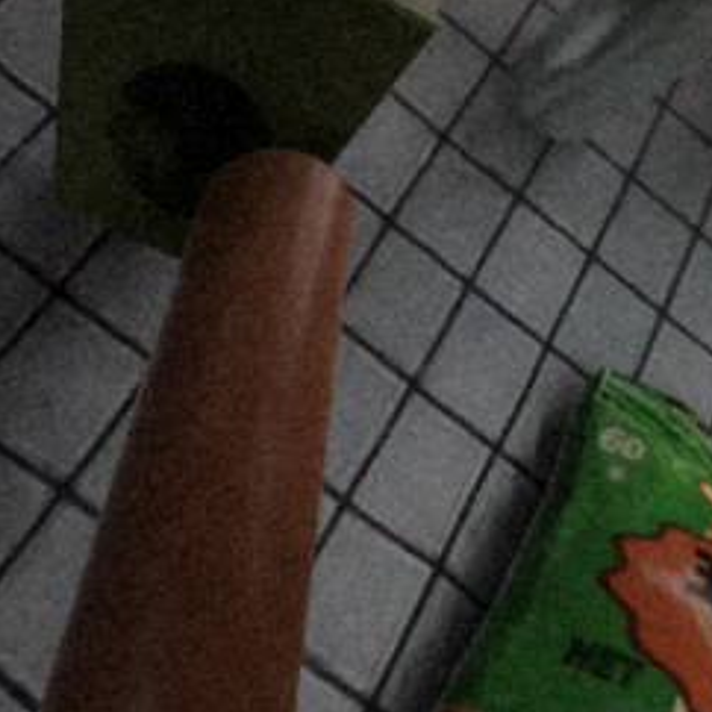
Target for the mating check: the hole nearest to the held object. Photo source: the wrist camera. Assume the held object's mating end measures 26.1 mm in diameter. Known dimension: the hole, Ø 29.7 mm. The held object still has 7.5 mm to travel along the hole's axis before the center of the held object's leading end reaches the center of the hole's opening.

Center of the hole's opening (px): x=188, y=153
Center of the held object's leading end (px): x=274, y=214
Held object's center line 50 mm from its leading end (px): x=211, y=497
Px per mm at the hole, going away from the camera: 4.9
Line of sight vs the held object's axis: 43 degrees
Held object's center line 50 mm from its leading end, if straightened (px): x=209, y=496
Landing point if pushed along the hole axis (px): x=281, y=184

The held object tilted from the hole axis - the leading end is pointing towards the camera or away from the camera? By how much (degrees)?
0 degrees

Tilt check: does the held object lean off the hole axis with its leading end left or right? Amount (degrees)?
0 degrees

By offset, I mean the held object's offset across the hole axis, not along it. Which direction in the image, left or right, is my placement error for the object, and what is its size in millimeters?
Right, 17.5 mm

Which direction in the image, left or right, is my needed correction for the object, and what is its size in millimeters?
Left, 17.5 mm
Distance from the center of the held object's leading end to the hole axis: 17.5 mm
